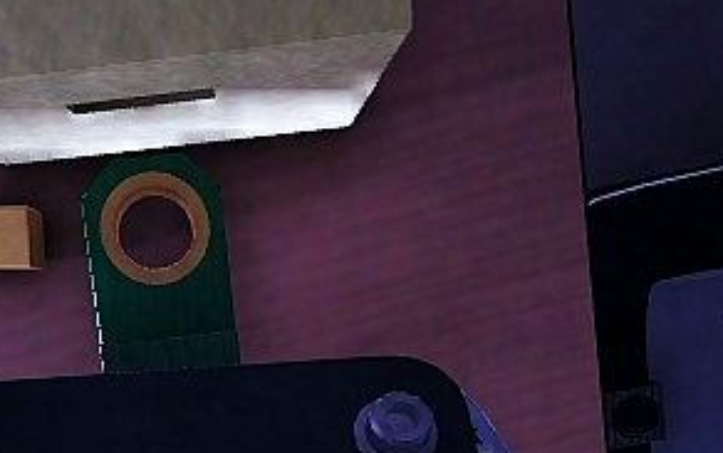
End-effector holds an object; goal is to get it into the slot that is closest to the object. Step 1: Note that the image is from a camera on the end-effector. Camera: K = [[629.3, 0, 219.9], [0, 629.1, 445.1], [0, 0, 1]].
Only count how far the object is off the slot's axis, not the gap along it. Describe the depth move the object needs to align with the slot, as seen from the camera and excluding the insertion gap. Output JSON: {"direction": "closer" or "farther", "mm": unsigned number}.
{"direction": "closer", "mm": 2.9}
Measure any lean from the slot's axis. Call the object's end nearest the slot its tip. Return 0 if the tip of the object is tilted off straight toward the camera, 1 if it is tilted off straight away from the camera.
1
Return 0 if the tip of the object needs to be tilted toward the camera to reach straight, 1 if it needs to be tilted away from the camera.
0
